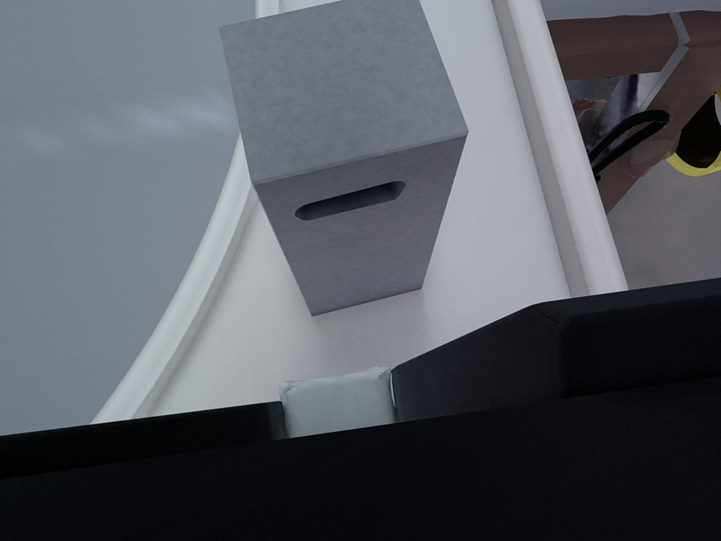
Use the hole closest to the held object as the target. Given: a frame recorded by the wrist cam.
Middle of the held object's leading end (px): (333, 371)
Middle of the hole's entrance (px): (350, 201)
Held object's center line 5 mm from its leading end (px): (336, 397)
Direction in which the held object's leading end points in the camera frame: [-0.14, -0.96, 0.23]
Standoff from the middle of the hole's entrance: 0.0337 m
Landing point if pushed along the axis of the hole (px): (297, 219)
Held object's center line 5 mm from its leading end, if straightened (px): (339, 397)

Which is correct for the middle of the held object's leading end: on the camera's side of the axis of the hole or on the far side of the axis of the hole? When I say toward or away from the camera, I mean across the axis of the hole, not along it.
Far side

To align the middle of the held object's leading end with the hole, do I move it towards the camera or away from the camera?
Towards

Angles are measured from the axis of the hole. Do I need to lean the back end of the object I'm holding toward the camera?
Yes.

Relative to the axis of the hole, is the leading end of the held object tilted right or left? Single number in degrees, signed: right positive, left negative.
6.6

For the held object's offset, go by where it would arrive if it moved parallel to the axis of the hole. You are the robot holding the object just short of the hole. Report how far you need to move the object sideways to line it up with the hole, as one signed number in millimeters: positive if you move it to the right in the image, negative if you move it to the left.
+11.9 mm

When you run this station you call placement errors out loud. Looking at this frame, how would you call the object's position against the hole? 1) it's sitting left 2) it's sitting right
1
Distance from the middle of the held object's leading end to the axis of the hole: 0.0122 m
